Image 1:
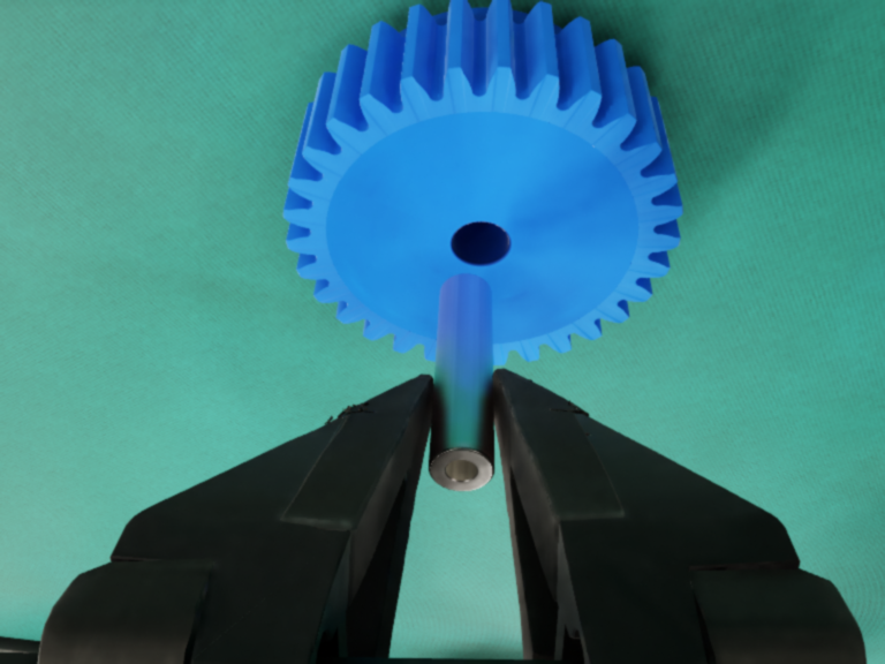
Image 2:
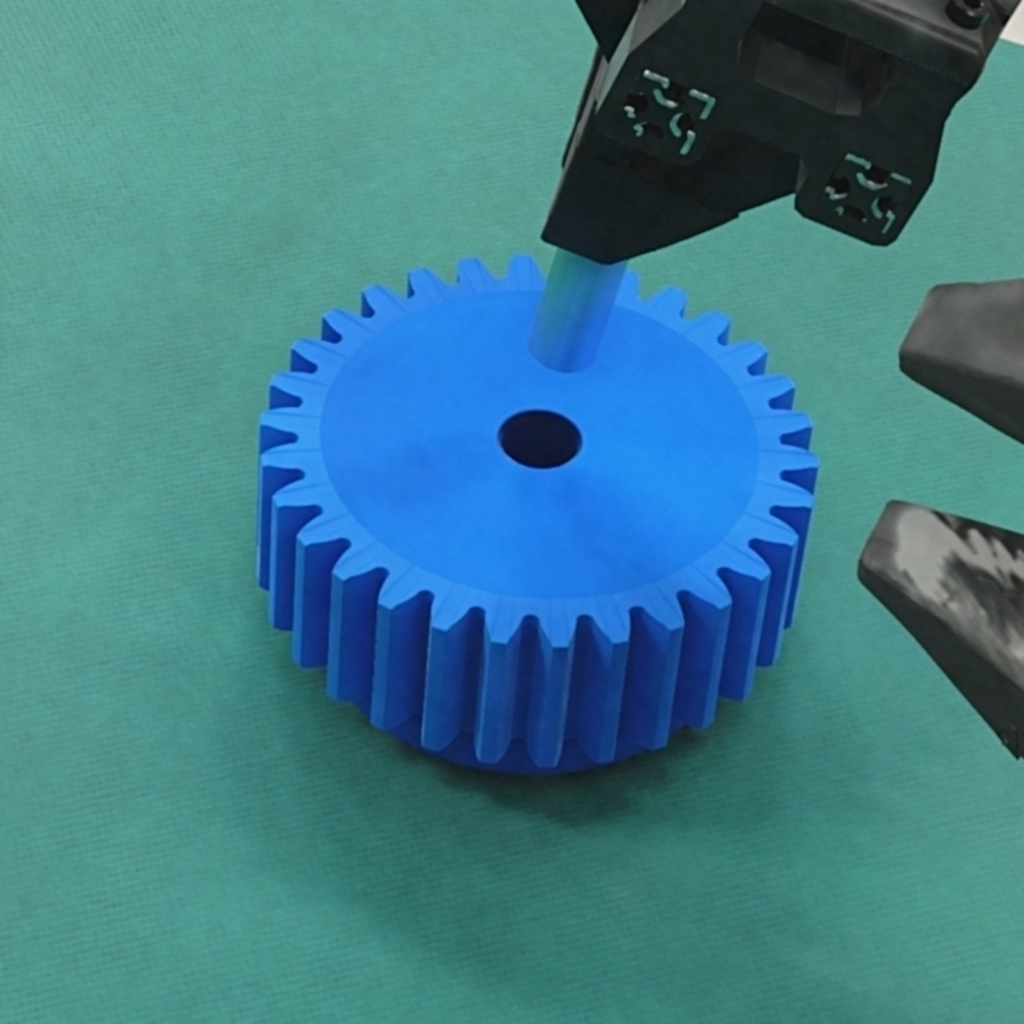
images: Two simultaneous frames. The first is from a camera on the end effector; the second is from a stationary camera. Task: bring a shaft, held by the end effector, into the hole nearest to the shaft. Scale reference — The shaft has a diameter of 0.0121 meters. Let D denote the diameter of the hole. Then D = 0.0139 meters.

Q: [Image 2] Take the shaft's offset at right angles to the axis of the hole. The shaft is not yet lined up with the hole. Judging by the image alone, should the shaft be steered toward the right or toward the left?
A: Toward the left

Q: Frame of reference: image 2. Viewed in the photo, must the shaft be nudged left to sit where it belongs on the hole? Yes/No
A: Yes

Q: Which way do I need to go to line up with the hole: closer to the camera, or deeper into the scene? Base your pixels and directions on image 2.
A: Closer to the camera.

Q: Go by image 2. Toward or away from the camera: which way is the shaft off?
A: Away from the camera

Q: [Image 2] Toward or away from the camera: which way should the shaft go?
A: Toward the camera

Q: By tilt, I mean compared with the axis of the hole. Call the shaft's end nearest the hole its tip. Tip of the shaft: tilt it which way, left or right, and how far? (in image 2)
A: 9.1° to the right
